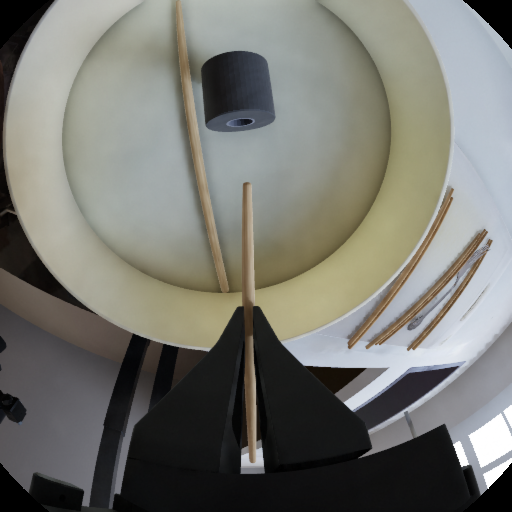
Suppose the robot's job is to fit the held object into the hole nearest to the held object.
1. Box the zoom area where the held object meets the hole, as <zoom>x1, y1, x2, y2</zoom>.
<zoom>120, 60, 320, 260</zoom>
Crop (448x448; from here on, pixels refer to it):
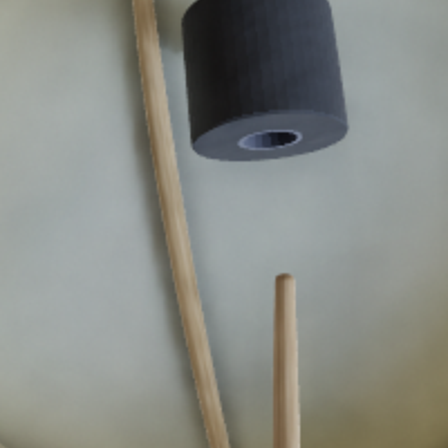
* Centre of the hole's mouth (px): (270, 140)
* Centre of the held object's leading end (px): (284, 273)
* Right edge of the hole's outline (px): (298, 137)
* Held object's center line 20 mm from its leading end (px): (285, 379)
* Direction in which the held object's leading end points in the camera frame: [0.00, -0.96, -0.28]
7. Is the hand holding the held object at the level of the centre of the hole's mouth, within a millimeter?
No
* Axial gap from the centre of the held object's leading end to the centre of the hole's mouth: 26.5 mm
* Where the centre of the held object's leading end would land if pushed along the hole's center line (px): (269, 137)
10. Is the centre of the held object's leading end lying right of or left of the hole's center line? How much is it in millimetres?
0.2 mm left
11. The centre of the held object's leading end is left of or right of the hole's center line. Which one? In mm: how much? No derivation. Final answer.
0.2 mm left
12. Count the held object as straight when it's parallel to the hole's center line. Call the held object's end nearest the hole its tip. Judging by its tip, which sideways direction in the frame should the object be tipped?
Left
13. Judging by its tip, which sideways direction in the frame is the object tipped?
Right
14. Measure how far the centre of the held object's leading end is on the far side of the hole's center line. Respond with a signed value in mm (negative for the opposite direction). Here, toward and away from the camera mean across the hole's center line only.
-2.0
